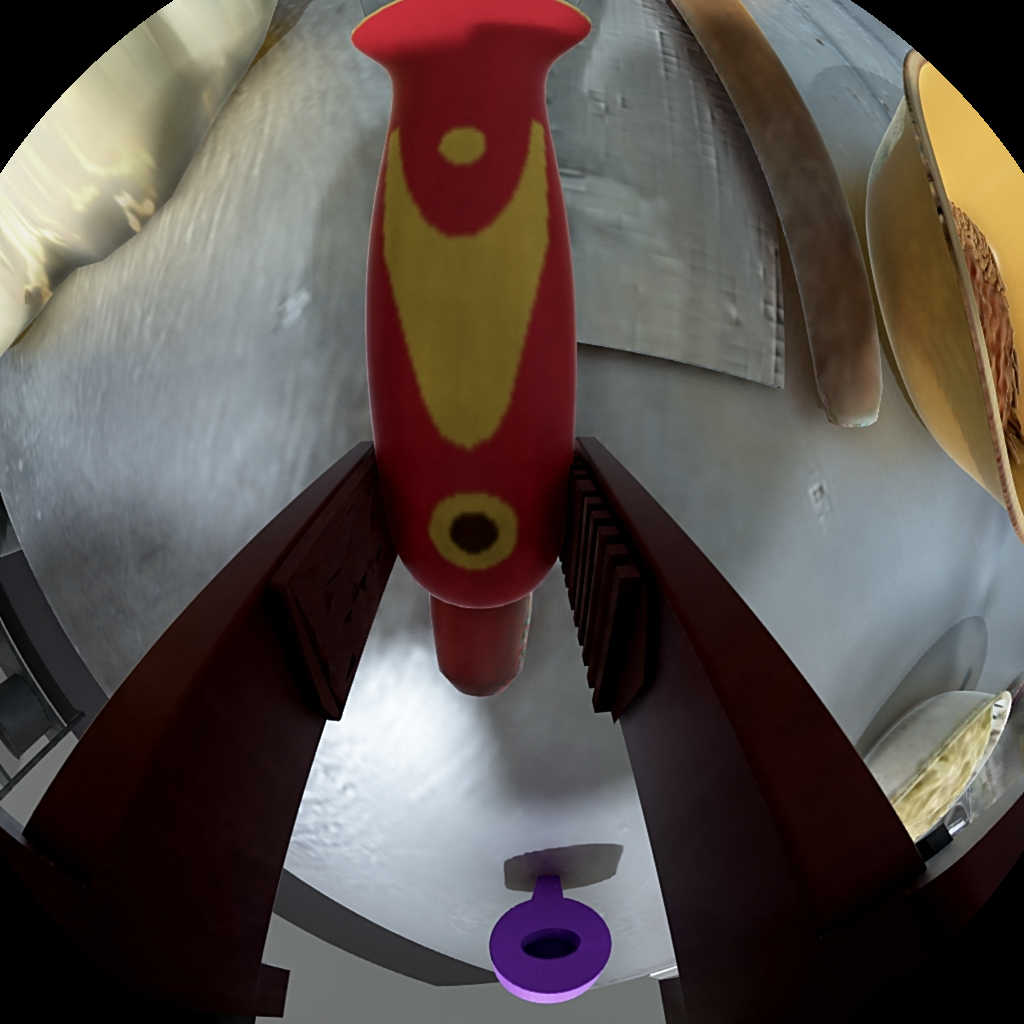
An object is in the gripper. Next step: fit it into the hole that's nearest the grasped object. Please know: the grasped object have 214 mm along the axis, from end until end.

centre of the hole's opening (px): (550, 943)
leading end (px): (481, 601)
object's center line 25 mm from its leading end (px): (474, 474)
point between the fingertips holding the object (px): (477, 496)
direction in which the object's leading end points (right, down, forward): [0.01, 0.92, 0.40]
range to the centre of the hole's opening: 26.8 cm
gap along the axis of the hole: 220.3 mm
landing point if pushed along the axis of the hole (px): (511, 959)
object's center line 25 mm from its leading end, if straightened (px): (475, 468)

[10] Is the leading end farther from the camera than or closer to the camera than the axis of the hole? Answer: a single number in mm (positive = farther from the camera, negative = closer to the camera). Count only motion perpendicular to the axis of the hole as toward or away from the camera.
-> -10.8

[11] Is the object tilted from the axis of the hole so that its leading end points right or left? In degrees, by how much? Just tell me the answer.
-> 1 deg left

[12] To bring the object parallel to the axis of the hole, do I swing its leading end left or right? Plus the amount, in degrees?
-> 1 deg right

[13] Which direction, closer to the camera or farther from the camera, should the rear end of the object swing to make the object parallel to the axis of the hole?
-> farther

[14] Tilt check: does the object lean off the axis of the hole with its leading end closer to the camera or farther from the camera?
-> farther
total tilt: 10 deg
